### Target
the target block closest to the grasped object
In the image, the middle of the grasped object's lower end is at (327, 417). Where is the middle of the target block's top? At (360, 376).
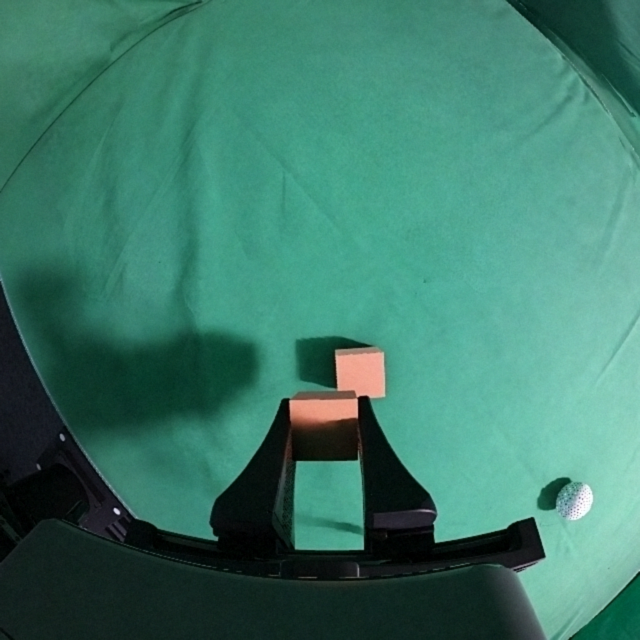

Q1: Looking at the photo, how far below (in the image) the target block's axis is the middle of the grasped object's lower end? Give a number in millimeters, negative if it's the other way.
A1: 15.6

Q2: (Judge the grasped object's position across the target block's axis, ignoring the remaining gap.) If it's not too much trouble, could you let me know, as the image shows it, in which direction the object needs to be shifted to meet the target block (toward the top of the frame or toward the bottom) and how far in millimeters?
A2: Toward the top of the frame, 15.6 mm

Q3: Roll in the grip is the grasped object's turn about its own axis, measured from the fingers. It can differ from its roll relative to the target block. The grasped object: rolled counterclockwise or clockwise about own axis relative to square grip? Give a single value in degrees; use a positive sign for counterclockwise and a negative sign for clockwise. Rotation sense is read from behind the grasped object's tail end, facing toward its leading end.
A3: -1

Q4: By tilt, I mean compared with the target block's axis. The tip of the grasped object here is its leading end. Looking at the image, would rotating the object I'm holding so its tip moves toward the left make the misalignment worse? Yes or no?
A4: No

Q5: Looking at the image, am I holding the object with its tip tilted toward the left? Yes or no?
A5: No

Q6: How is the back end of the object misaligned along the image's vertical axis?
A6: Tilted up

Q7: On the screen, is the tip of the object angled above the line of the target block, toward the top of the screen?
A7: No

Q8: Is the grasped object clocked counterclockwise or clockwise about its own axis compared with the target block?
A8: clockwise

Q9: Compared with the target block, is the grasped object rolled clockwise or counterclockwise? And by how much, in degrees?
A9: 2° clockwise

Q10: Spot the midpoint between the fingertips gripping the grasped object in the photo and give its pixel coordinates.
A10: (325, 409)

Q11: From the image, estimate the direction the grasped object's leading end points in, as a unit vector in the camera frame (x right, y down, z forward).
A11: [0.07, 0.09, 0.99]

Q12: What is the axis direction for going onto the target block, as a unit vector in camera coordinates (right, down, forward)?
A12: [0.04, -0.03, 1.00]

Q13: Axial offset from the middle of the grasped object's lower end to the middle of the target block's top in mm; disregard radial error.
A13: Can't tell exactly from nearly end-on: about 27 to 48 mm. A side view would help.

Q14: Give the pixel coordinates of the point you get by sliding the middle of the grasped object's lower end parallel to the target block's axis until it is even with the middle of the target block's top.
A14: (328, 400)

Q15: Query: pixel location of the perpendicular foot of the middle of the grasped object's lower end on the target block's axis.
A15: (366, 389)

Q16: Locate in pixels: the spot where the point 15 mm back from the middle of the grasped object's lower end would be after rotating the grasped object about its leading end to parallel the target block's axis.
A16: (326, 427)
